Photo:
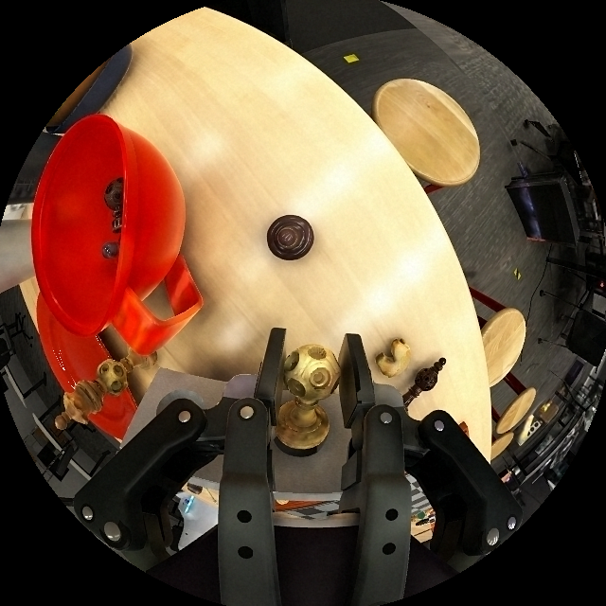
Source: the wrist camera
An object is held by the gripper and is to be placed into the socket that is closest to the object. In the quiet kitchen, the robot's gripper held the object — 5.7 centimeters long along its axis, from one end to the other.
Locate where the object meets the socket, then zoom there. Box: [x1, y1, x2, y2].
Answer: [200, 360, 350, 510]
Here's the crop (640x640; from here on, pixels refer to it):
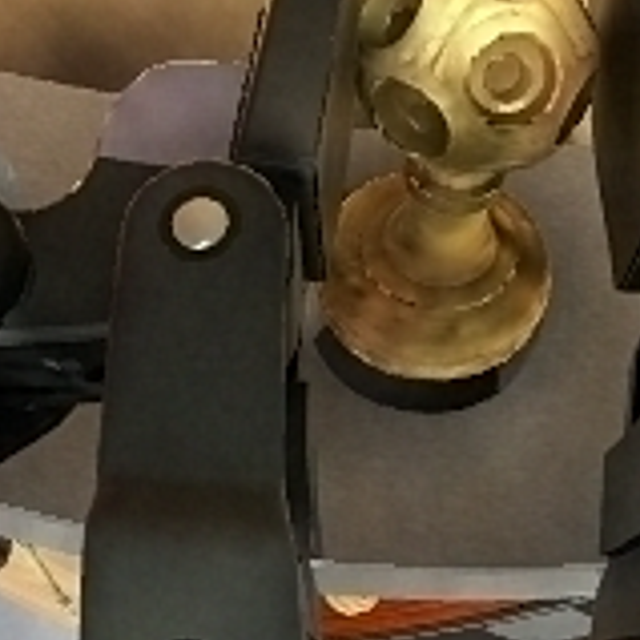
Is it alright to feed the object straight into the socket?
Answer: Not yet. Tilt the object's rear end 3 degrees to the right and 7 degrees nearer to the camera, pivoting on its leading end. Then slide it straight in.
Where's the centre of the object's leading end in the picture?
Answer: x=430, y=287
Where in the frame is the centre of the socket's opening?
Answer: x=425, y=302
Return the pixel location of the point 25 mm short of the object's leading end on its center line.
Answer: x=454, y=178
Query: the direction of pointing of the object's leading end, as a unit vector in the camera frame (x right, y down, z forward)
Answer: [-0.12, 0.91, 0.41]
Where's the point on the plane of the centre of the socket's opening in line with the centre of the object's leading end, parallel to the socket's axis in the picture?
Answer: x=425, y=300
